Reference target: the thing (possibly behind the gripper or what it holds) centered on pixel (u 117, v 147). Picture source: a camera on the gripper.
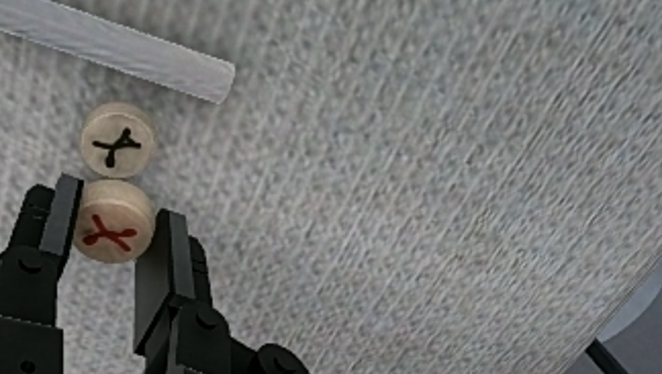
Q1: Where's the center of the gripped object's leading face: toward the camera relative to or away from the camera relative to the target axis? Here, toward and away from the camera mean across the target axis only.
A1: Away
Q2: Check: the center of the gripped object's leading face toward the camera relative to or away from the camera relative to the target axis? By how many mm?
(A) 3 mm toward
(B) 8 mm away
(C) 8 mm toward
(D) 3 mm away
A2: B
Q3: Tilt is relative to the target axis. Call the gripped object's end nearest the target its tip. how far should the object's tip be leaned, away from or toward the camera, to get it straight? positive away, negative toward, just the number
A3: +7°
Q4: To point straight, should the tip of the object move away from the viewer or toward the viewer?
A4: away
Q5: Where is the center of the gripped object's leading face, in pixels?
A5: (112, 209)
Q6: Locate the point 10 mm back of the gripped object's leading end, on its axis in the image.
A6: (109, 232)
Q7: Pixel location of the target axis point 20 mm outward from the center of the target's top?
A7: (114, 178)
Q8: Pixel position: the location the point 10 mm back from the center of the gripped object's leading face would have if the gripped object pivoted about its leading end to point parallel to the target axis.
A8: (111, 229)
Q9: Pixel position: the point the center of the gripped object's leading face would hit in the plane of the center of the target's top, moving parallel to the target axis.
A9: (116, 171)
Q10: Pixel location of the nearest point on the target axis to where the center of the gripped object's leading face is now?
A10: (114, 184)
